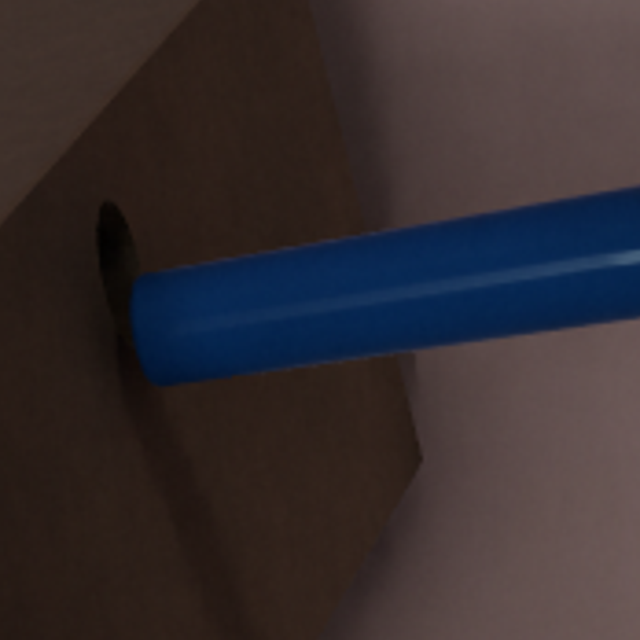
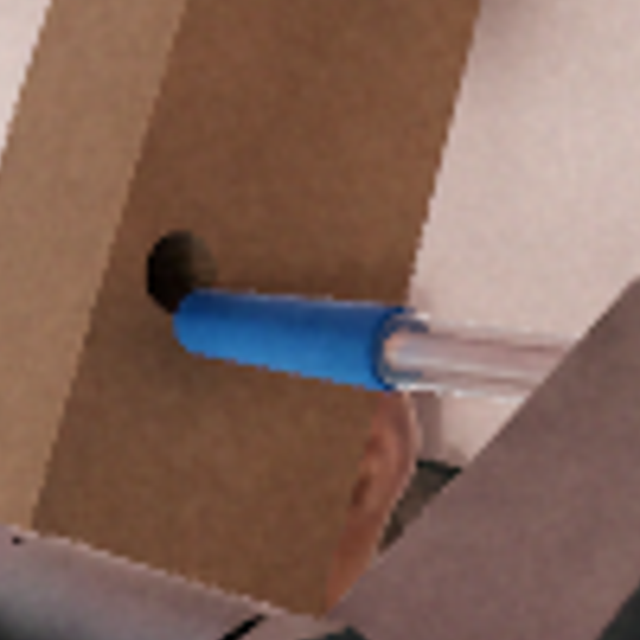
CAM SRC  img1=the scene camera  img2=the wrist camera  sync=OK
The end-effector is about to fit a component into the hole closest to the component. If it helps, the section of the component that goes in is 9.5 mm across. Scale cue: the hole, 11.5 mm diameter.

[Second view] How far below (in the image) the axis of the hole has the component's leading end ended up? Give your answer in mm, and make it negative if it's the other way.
+6.3
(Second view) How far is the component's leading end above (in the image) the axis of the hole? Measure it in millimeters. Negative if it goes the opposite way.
-6.3
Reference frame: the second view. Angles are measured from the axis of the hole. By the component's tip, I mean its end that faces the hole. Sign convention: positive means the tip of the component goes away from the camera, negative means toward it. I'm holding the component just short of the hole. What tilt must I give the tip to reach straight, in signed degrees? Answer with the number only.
2
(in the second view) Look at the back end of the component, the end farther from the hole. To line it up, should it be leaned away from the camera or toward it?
Toward it
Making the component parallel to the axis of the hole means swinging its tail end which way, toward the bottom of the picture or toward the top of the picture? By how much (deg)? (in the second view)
0°
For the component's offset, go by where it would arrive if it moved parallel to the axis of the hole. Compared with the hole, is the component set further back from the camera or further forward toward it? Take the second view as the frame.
Further back
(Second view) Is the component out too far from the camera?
Yes
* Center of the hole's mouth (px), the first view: (121, 273)
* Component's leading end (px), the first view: (142, 332)
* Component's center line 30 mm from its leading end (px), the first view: (525, 270)
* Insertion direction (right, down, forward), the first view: [-0.96, 0.18, 0.23]
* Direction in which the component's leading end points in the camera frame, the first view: [-0.96, 0.15, 0.22]
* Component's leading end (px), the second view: (197, 321)
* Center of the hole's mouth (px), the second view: (181, 273)
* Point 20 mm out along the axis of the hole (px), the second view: (265, 280)
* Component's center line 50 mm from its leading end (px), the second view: (455, 356)
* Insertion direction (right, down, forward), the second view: [-0.53, -0.04, 0.84]
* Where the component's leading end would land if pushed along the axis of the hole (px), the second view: (189, 319)
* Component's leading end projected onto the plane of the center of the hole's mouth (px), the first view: (116, 336)
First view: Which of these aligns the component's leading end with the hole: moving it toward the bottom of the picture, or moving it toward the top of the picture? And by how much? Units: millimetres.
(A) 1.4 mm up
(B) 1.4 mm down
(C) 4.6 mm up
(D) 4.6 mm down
C
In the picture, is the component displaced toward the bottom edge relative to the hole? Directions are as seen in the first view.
Yes
